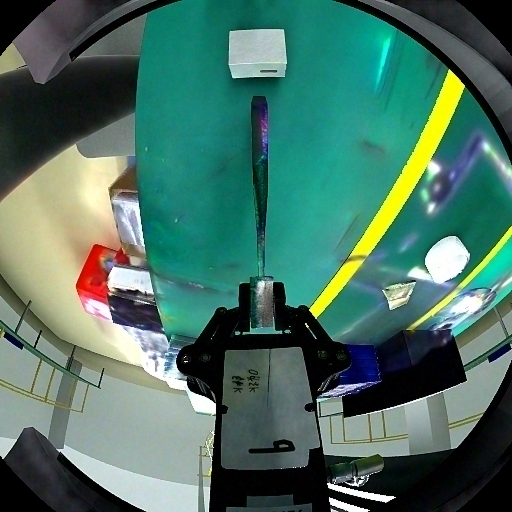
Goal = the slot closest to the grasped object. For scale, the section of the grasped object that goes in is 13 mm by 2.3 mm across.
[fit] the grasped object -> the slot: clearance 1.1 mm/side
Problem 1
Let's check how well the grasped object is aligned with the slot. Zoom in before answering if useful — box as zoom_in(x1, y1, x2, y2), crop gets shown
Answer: zoom_in(200, 0, 360, 160)
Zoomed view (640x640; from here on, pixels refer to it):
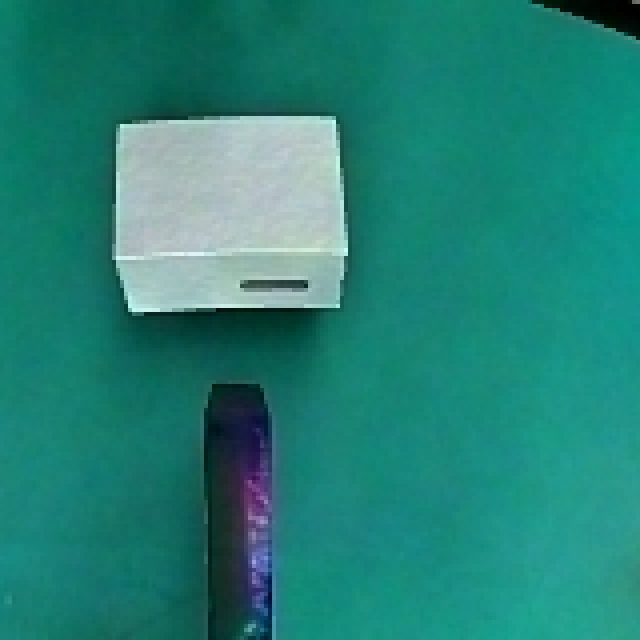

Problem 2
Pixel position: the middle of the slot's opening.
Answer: (275, 285)

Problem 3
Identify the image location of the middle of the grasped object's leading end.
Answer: (236, 386)

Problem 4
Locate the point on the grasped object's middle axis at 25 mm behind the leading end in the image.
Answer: (238, 488)

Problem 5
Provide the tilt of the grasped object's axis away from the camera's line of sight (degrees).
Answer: 56

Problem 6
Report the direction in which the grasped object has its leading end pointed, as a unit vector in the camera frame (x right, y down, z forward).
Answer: [-0.01, -0.99, -0.12]

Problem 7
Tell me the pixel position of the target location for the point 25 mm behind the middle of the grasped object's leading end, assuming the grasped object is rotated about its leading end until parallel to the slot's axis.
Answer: (239, 495)

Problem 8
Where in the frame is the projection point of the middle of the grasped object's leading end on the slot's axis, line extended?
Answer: (280, 413)

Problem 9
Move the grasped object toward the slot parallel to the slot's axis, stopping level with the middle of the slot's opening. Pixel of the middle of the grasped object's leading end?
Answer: (233, 251)

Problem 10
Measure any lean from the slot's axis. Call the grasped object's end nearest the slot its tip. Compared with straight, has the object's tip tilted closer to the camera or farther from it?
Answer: Farther from the camera.

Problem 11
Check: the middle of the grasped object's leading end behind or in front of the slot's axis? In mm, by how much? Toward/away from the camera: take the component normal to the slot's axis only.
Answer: 15.0 mm in front

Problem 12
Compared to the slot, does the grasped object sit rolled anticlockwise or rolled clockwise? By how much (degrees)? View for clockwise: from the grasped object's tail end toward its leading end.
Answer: Hard to tell from this view: somewhere between 33° clockwise and 4° clockwise. I'd look again from closer, or from another side.
